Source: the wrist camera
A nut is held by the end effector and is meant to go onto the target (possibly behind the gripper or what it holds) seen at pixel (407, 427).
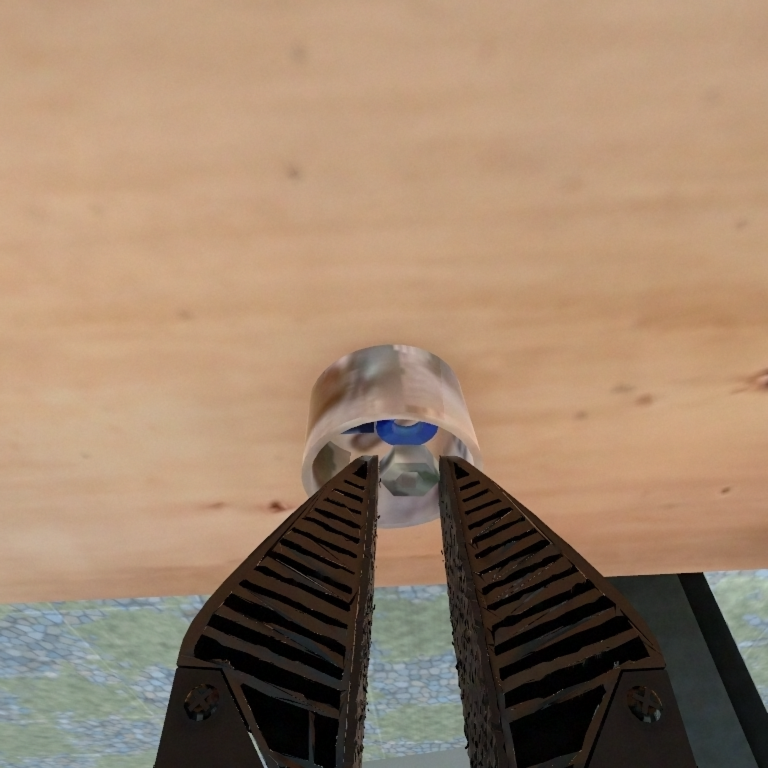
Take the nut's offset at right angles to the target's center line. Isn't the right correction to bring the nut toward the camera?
No
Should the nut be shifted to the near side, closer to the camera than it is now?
No
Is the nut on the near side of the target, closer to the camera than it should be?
Yes
